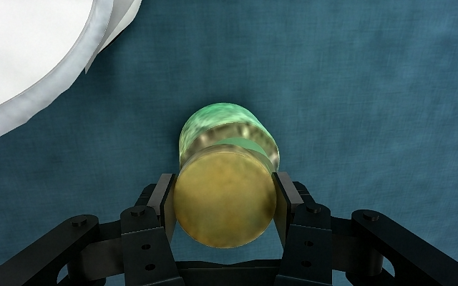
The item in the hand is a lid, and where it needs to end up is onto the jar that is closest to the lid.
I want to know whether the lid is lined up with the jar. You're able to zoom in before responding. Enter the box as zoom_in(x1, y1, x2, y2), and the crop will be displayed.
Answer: zoom_in(150, 70, 330, 250)
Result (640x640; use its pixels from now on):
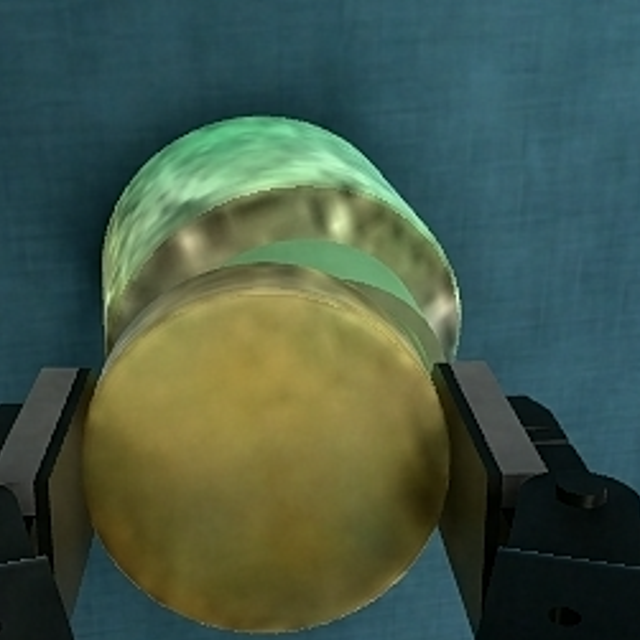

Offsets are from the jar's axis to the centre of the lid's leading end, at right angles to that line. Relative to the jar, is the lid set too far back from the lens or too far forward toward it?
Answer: Too far forward toward the lens, 5.6 mm.

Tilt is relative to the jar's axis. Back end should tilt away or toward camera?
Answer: away

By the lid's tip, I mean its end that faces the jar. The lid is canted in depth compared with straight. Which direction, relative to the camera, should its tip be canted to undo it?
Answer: Toward the camera

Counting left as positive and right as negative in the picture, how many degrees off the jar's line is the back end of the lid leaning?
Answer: 5°
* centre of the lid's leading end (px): (264, 426)
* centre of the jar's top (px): (311, 405)
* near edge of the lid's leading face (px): (213, 268)
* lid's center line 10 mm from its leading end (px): (265, 455)
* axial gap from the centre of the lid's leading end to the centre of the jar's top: 9.0 mm
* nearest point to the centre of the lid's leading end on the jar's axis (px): (324, 439)
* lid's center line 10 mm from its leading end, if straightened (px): (277, 469)
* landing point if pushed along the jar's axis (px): (253, 391)
